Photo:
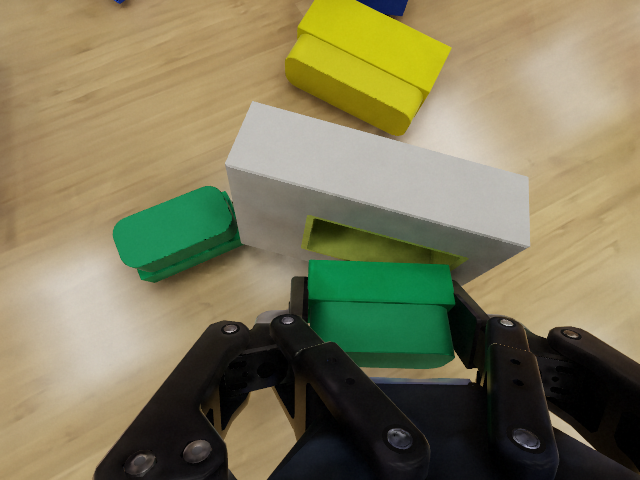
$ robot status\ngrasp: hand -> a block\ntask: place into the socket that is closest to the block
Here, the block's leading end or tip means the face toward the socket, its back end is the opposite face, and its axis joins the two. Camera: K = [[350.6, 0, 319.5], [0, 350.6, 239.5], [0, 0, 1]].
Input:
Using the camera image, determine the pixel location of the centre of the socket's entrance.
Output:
[376, 252]
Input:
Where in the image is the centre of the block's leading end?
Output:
[373, 276]
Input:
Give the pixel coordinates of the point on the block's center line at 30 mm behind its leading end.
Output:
[377, 339]
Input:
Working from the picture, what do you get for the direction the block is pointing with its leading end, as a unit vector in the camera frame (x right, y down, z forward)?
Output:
[0.02, -0.85, 0.52]
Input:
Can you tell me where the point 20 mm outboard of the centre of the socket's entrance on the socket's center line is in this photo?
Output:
[369, 291]
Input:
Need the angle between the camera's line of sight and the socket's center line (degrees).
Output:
65°
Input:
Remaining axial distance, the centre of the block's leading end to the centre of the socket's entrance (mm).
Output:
11.1 mm
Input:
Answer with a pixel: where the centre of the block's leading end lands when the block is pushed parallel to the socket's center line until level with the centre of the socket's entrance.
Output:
[377, 256]
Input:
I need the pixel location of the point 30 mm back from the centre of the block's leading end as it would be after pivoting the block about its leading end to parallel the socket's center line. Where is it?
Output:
[362, 339]
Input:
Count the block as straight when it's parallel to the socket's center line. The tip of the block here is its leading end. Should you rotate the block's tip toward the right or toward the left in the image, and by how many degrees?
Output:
Toward the right, 13°
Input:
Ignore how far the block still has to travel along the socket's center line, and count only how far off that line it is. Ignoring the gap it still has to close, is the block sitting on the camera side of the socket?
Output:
No
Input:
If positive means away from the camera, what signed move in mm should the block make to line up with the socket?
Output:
-3.9 mm
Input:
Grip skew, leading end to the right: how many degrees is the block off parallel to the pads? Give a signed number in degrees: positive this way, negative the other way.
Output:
1
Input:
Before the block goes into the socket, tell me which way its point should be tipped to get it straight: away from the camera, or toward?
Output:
Toward
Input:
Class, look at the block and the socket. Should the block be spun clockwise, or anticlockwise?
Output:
clockwise
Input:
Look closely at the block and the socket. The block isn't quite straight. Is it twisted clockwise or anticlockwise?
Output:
anticlockwise
